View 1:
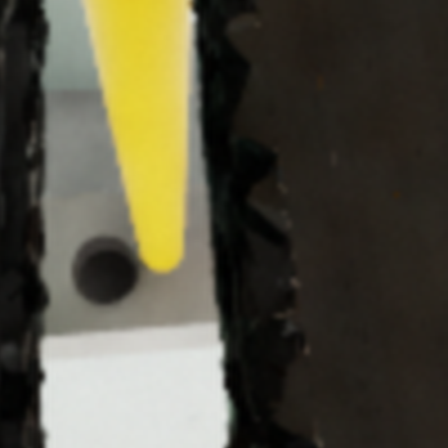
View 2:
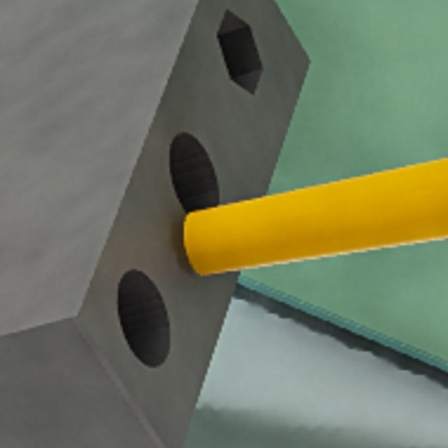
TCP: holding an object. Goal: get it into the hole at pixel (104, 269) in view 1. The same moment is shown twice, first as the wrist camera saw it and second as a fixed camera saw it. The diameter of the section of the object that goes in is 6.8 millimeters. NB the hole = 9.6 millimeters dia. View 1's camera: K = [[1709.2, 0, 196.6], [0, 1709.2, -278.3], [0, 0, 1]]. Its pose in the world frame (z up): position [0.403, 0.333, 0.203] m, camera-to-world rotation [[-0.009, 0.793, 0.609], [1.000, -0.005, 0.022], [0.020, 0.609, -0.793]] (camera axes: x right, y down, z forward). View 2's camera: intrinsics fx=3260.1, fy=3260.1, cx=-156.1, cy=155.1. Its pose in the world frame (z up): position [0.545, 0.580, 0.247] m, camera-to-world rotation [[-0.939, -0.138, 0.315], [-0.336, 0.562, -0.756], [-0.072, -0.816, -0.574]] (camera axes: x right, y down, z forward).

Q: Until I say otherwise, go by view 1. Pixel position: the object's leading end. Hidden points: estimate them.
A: [161, 248]

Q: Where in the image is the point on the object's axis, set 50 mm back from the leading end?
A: [151, 140]

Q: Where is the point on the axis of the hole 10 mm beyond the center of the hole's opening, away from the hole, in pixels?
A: [102, 260]

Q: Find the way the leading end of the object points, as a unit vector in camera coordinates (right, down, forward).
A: [0.01, 0.52, 0.85]

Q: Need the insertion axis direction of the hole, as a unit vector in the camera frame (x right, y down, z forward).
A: [-0.02, 0.42, 0.91]

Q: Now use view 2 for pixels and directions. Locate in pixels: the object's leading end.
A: [197, 243]

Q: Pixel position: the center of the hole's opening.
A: [194, 178]

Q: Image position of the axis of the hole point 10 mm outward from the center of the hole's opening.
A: [282, 153]

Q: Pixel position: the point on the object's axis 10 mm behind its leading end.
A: [291, 226]

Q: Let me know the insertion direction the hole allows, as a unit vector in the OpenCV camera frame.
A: [-0.80, 0.25, 0.54]

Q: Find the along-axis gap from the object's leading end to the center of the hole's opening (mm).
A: 1.4 mm

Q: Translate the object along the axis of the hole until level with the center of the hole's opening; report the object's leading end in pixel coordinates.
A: [185, 247]

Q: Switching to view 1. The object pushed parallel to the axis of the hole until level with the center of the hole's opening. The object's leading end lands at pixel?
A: [161, 250]

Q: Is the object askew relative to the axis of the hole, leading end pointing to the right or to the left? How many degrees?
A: Right, 1°

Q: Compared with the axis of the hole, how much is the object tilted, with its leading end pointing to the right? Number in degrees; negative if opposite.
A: 1

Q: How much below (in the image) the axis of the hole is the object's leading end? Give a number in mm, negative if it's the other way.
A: -2.7

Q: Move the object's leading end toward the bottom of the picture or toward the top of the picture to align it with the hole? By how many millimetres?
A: Down, 2.7 mm

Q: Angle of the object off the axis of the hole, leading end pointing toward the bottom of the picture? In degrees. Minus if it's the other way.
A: 6

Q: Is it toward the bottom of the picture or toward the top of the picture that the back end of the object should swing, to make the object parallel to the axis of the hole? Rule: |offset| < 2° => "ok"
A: Down

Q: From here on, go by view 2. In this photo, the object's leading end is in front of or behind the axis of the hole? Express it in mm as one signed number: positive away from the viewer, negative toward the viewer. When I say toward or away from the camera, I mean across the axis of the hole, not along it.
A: -5.9

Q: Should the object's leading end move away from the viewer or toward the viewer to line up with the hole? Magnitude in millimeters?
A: Away, 5.9 mm
